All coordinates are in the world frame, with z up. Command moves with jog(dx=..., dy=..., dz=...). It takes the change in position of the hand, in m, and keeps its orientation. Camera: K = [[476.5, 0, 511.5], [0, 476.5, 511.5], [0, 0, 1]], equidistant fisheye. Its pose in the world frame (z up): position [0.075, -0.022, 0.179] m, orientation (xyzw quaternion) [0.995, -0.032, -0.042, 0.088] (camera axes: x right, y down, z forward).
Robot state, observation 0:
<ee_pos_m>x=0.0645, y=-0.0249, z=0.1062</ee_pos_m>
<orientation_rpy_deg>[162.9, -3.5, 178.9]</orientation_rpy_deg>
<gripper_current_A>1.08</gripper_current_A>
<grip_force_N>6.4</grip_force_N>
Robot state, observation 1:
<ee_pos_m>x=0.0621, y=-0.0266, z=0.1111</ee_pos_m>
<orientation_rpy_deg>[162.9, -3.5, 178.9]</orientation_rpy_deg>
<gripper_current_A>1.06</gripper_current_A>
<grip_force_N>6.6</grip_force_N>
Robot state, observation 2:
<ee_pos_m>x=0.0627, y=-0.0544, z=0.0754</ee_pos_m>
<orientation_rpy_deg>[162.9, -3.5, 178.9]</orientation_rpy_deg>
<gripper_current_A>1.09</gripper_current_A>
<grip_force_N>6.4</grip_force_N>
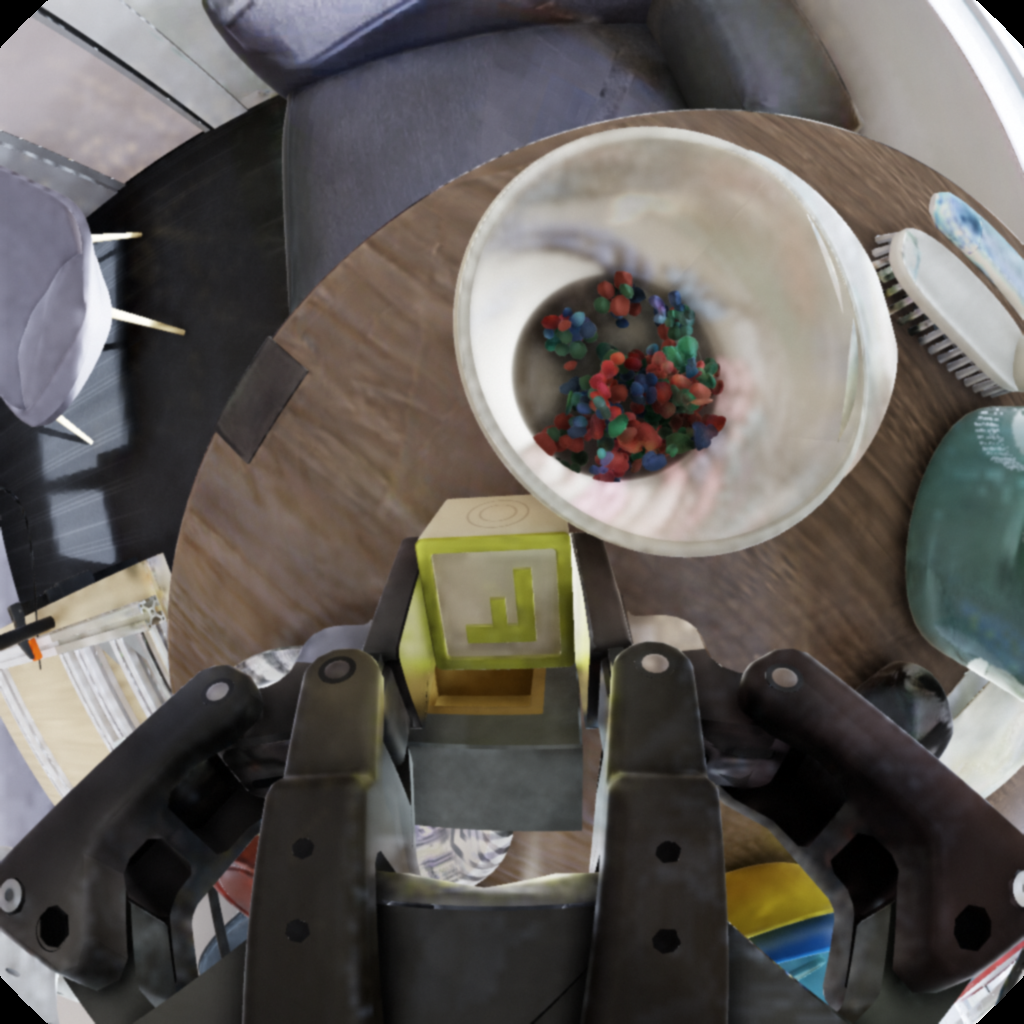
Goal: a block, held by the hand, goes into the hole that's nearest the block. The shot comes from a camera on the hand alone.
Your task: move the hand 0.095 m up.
jog(dx=0.0000, dy=0.0000, dz=0.0950)
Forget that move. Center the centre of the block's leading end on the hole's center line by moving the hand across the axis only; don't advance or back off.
jog(dx=-0.0100, dy=0.0000, dz=-0.0017)
